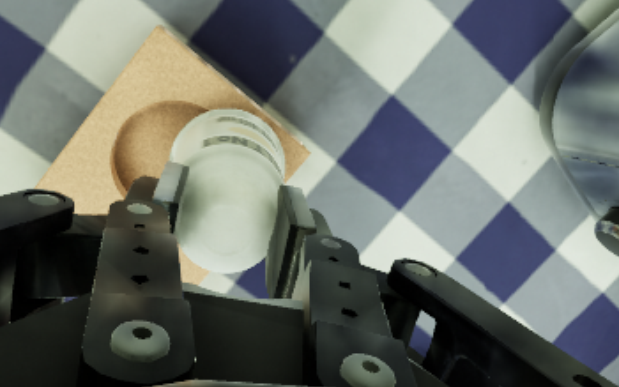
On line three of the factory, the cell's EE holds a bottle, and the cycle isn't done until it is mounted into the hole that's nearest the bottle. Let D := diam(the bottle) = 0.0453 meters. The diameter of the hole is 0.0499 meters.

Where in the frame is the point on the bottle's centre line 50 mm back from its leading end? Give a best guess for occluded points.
(226, 205)
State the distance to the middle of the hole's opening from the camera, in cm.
21.4 cm
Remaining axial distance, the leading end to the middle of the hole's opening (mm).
Can't tell exactly from nearly end-on: about 0 to 9 mm. A side view would settle it.
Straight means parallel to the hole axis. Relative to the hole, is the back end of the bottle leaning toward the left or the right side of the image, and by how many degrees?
Toward the left side, 4 degrees
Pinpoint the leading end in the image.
(227, 165)
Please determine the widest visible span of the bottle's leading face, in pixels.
115 px
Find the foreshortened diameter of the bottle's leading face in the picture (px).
111 px
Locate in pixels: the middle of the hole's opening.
(175, 164)
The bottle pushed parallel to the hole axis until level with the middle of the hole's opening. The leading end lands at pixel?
(227, 164)
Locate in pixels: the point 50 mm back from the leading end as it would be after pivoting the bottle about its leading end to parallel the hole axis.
(238, 207)
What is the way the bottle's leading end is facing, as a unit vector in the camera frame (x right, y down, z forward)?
[-0.06, -0.31, 0.95]
